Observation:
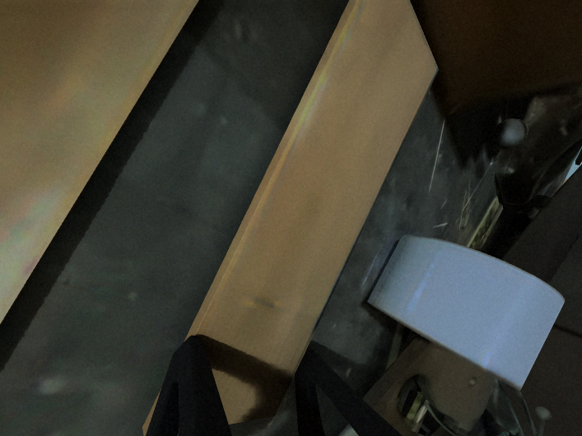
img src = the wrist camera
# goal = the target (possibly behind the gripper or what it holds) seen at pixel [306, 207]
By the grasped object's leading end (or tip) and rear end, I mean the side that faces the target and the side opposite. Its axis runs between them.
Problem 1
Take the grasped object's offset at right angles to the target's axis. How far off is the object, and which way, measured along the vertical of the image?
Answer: 3.9 mm toward the bottom
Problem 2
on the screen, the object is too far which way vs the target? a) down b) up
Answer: a
